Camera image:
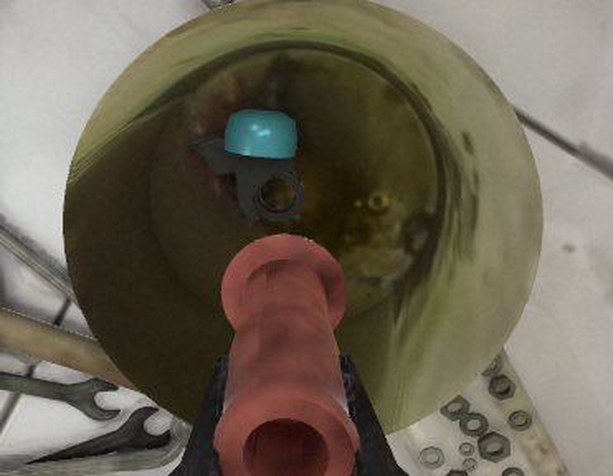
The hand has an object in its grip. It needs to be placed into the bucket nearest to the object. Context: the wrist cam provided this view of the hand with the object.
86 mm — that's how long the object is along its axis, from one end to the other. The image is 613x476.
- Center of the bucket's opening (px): [290, 249]
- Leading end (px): [283, 291]
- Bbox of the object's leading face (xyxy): [223, 233, 345, 346]
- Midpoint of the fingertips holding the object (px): [283, 358]
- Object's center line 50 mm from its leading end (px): [284, 363]
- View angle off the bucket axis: 18°
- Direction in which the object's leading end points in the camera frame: [0.10, -0.27, 0.96]
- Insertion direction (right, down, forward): [0.11, -0.28, 0.95]
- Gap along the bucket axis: 3.4 mm
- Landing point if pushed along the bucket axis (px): [283, 288]
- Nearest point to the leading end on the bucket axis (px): [290, 252]

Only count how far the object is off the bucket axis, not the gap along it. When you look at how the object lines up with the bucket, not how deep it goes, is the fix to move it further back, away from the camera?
No

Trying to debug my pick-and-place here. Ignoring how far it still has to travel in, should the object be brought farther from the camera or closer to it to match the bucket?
Closer

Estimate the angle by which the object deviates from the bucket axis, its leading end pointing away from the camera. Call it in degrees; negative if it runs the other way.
1

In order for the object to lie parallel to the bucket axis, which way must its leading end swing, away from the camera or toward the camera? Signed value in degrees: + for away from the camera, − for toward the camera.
-1

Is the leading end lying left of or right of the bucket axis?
Left

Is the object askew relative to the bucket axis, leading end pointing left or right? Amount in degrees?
0°
